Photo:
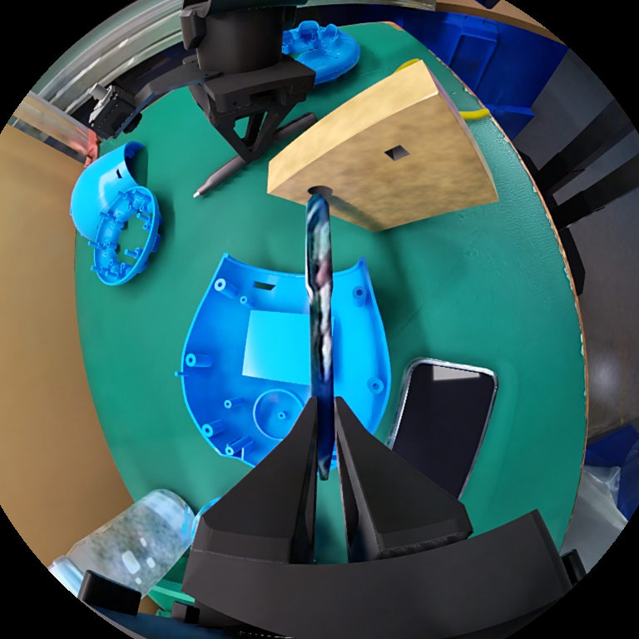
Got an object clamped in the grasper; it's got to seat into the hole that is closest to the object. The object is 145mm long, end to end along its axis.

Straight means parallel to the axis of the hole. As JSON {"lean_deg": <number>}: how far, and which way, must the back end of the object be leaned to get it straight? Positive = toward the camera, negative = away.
{"lean_deg": -6}
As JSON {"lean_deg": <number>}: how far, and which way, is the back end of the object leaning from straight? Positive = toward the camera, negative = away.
{"lean_deg": 6}
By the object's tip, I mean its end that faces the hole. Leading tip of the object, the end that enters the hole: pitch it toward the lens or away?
Toward the lens
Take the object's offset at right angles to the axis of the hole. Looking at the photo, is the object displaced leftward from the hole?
Yes
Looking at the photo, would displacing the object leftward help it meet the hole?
No
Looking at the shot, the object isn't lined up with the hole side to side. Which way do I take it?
Right
